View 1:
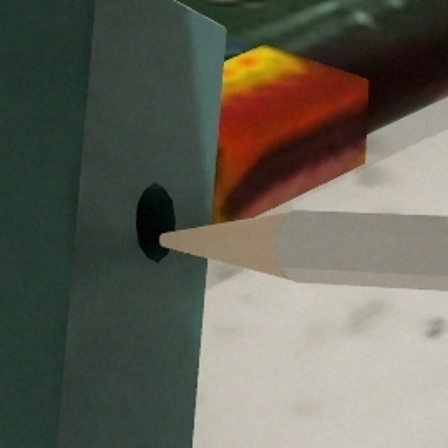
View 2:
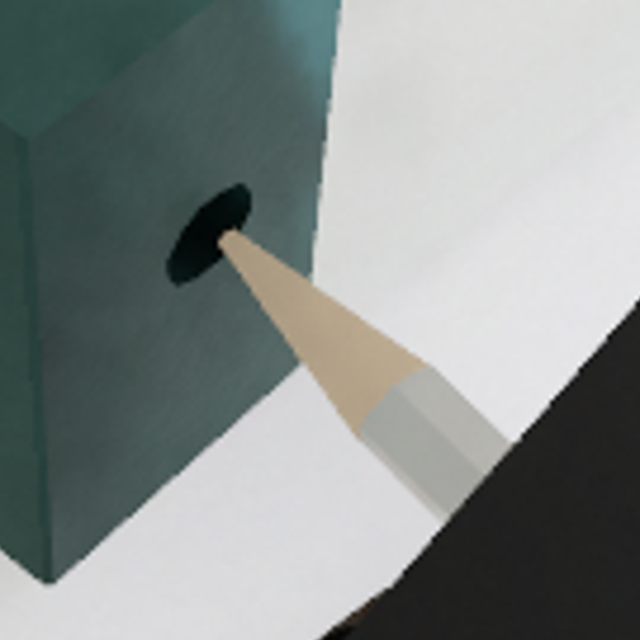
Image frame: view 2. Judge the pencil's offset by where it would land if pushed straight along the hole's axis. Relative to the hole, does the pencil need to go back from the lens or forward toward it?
Forward toward the lens, 2 mm.

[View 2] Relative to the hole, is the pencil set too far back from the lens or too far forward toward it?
Too far back from the lens, 2 mm.

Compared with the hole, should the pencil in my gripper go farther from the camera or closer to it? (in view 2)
It should go closer to the camera.

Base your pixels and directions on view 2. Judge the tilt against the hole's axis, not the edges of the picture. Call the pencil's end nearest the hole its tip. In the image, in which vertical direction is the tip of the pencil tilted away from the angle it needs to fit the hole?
Up

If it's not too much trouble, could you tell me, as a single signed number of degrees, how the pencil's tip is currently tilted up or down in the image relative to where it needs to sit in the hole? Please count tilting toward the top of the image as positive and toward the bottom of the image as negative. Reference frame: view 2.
+7°

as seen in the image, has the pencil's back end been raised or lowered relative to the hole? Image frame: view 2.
it's been lowered.
